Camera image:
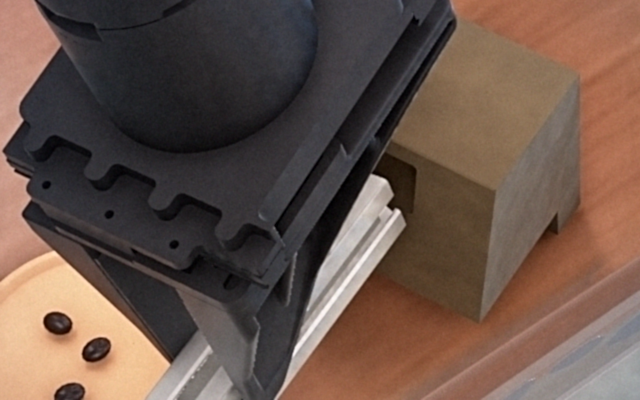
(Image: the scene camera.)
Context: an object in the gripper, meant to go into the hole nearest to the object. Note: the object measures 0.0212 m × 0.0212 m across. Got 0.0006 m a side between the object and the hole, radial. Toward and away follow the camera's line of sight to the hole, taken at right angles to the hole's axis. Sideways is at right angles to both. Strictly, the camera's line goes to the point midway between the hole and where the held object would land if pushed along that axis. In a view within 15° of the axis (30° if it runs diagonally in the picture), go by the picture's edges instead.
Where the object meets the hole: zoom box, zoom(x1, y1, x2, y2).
zoom(280, 100, 450, 270)
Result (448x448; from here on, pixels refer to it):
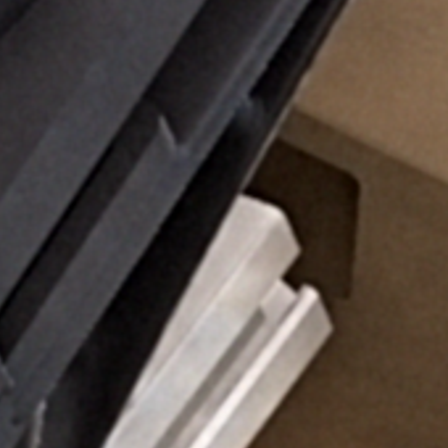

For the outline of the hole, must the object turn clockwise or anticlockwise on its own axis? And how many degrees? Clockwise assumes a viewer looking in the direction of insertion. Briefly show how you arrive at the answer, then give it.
Across its leading end, its midline runs from [151, 215] to [308, 273]
Matched to the hole, that would run from [146, 198] to [312, 289]
So it's rolled about 17° anticlockwise
So: 17° clockwise

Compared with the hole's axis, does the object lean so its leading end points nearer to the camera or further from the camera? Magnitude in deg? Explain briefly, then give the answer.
If it were straight, the object would be seen about 58° from end-on
It's seen about 66° from end-on
Its back end leans 66 - 58 = 8° further from the camera, so its leading end points nearer to the camera
So: 8° nearer
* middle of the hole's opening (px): [266, 197]
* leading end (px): [229, 243]
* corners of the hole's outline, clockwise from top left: [179, 89], [361, 178], [350, 303], [173, 215]
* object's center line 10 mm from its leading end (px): [177, 312]
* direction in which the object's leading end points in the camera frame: [0.56, -0.73, 0.40]
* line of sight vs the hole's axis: 57°
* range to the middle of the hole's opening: 71.0 cm
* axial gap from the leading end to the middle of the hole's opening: 7.5 mm
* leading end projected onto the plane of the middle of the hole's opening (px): [265, 196]
